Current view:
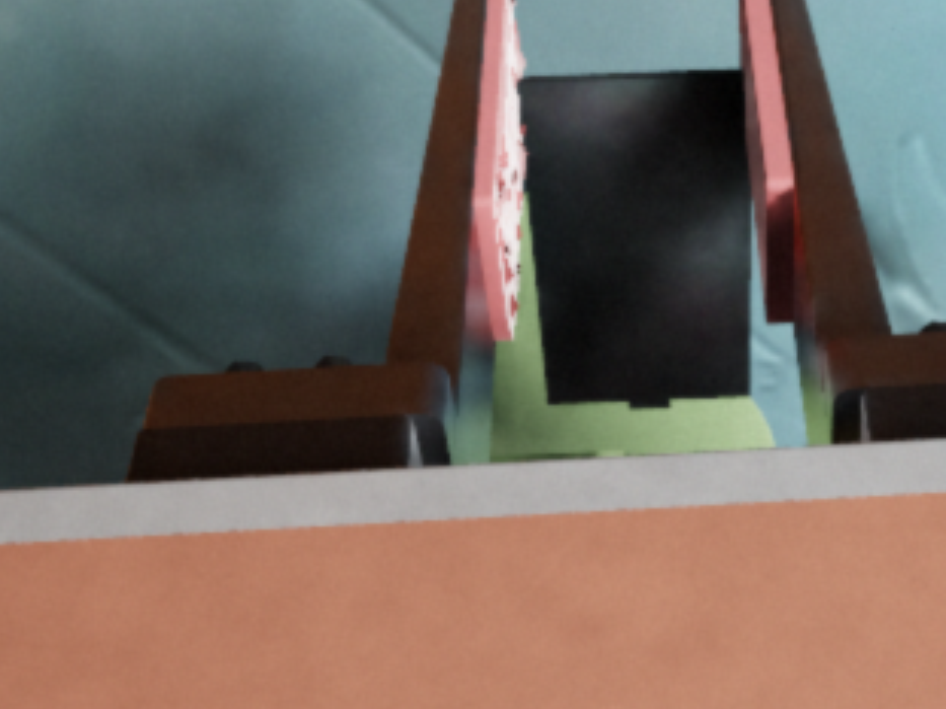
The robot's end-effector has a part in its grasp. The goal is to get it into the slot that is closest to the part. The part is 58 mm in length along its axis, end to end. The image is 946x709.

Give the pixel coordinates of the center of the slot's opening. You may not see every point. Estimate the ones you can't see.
x=552, y=465

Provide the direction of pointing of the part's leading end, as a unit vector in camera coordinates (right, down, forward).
[0.03, 0.79, 0.61]

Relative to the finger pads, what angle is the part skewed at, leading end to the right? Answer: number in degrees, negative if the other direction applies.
-1

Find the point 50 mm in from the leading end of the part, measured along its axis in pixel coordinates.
x=635, y=119

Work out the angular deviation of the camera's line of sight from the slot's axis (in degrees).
47°

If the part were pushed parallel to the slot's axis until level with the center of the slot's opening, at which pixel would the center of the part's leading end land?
x=656, y=552

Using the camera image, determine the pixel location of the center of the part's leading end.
x=649, y=404

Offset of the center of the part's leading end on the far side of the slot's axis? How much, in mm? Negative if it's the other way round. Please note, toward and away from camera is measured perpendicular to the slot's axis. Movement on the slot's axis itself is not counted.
-20.9

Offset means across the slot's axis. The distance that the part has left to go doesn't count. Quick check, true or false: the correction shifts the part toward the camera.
False

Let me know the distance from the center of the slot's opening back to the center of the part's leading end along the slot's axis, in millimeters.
29.7 mm

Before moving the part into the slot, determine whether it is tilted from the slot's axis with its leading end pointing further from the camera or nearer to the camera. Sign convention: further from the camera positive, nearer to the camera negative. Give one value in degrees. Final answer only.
+3

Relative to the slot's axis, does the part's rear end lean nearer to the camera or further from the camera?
nearer

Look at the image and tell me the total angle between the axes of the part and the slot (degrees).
3°
